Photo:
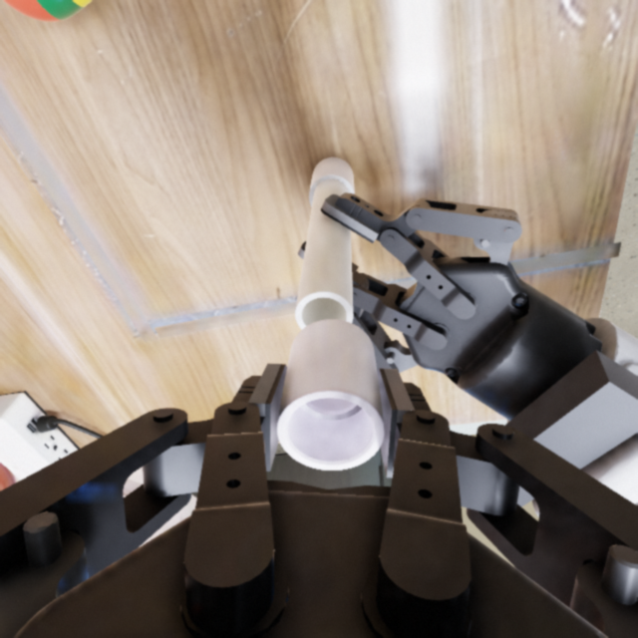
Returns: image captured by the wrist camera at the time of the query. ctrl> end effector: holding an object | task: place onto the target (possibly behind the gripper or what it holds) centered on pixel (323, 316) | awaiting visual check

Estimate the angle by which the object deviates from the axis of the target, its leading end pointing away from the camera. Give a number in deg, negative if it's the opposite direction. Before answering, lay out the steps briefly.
Leading end at [332, 355]
30 mm back along its center line: [331, 404]
If it were straight, that would be at [330, 413]
The difference has a component of 8.2 px toward the camera
At about 1.94 px/mm, that's 8.2 / 1.94 = 4.2 mm
Its back end leans asin(4.2 / 30) = 8° that way, so its leading end points away from the camera
Answer: 8
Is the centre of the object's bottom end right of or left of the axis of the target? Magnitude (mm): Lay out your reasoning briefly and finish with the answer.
Leading end at [332, 355], target at [323, 316]
Gap along the axis ≈ 28.0 mm
Pushed straight on, it lands at [333, 313]
Its miss has a component of 9.7 px right
Scale that way ≈ 2.18 px/mm
Offset = 9.7 / 2.18 = 4.4 mm
Answer: 4.4 mm right
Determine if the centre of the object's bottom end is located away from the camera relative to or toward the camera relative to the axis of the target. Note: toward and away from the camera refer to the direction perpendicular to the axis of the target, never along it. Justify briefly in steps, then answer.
Leading end at [332, 355], target at [323, 316]
Gap along the axis ≈ 28.0 mm
Pushed straight on, it lands at [333, 313]
Its miss has a component of 3.2 px toward the camera
Scale that way ≈ 1.75 px/mm
Offset = 3.2 / 1.75 = 1.8 mm
Answer: Toward
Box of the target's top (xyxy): [295, 292, 352, 338]
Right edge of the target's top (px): [353, 318]
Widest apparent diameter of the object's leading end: 84 px
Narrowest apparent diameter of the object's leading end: 69 px
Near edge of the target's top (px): [325, 292]
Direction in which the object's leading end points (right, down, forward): [0.04, -0.49, 0.87]
